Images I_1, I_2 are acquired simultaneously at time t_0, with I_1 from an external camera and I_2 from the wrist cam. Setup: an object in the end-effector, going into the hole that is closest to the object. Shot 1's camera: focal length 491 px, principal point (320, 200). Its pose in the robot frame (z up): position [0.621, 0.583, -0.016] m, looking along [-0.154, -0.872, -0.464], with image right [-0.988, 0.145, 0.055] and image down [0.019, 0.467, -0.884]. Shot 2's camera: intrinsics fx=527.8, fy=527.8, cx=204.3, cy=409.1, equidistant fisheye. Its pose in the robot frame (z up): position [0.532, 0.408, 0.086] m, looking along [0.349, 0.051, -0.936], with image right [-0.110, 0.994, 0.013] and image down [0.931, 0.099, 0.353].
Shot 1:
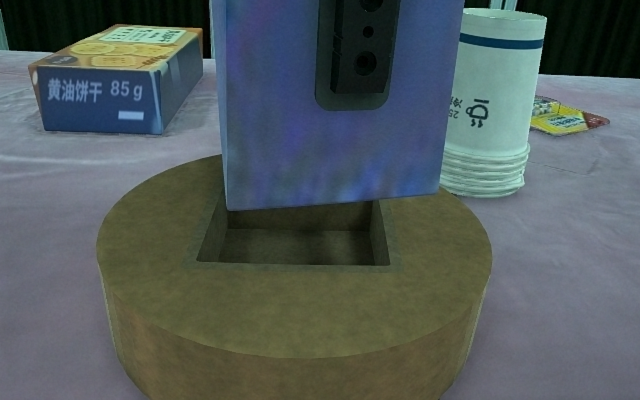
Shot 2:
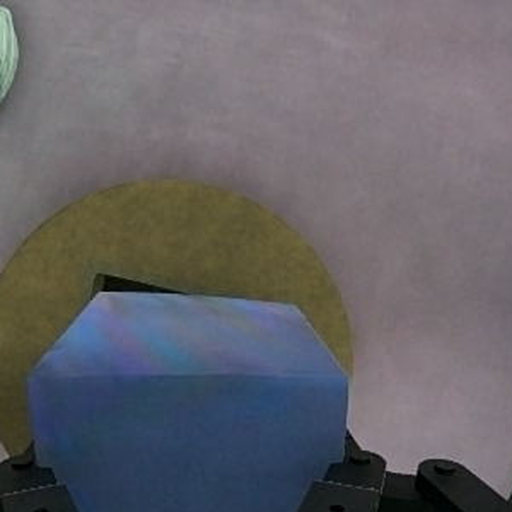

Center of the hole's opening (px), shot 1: (299, 217)
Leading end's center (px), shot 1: (319, 161)
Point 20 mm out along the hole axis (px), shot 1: (300, 174)
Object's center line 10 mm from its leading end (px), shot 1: (320, 136)
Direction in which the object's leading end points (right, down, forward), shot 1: [-0.04, 0.88, 0.47]
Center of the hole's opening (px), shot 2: (162, 378)
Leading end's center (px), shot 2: (195, 395)
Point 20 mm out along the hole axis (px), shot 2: (159, 394)
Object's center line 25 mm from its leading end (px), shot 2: (195, 422)
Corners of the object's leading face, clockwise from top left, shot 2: (97, 291), (302, 299), (282, 486), (102, 480)
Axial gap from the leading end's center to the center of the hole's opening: 31.7 mm
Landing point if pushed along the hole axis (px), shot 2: (196, 369)
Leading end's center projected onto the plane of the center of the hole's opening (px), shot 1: (314, 233)

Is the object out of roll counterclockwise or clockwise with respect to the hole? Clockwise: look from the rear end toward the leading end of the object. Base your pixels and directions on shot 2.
Counterclockwise

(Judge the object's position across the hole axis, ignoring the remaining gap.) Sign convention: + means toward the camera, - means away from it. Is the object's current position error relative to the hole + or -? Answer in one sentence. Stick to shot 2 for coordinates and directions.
The error is +.

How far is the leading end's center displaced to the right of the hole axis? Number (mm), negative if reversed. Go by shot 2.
13.3

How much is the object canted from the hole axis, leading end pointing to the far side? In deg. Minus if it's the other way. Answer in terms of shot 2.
-1
